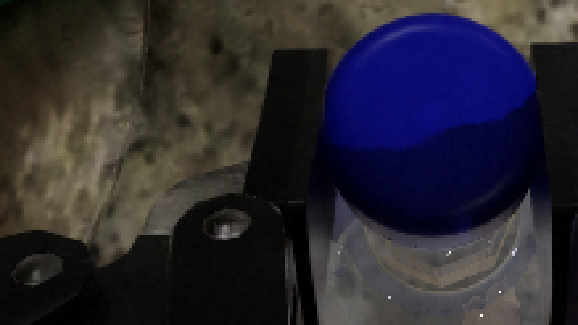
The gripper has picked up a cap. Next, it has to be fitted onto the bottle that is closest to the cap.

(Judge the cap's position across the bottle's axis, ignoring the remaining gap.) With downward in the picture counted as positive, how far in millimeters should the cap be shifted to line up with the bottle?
+5.7 mm
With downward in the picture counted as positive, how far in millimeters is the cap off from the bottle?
-5.7 mm
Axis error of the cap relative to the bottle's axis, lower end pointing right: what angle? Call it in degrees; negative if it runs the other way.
-1
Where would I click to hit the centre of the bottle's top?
[438, 197]
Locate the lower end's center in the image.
[433, 150]
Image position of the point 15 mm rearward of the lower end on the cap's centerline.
[432, 126]
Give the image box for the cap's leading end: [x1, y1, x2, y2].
[332, 51, 536, 251]
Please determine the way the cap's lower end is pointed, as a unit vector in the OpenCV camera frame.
[0.06, 0.18, 0.98]
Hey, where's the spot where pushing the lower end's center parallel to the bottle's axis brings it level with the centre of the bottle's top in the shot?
[435, 160]
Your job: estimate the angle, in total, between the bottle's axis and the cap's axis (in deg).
1
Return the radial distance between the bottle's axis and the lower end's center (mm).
5.7
